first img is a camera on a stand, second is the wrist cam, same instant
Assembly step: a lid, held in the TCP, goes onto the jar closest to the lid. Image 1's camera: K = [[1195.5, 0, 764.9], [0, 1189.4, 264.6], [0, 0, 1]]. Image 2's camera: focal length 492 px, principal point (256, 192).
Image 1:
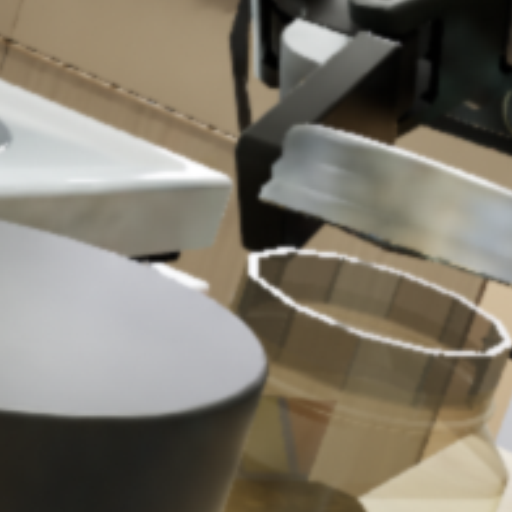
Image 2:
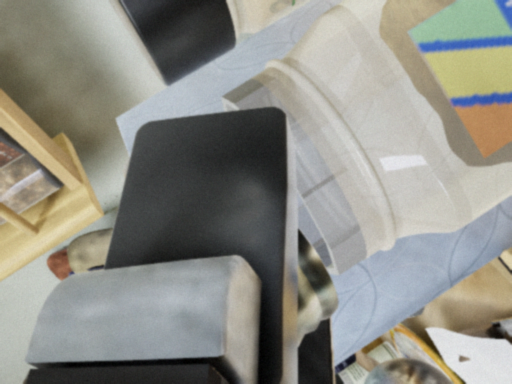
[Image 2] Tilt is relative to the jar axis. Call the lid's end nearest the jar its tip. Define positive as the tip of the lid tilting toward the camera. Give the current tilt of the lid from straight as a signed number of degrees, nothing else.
-10.9

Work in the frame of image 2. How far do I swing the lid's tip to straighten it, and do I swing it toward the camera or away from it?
10.9°, toward the camera

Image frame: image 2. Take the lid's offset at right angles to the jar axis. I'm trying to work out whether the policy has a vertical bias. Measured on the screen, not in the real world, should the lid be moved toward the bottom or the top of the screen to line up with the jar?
Top

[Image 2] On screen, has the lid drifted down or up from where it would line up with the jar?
Down

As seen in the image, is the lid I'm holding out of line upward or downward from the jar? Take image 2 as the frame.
downward

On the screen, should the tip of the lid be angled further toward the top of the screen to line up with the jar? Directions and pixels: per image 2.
No

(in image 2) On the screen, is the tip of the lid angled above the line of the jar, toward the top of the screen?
Yes
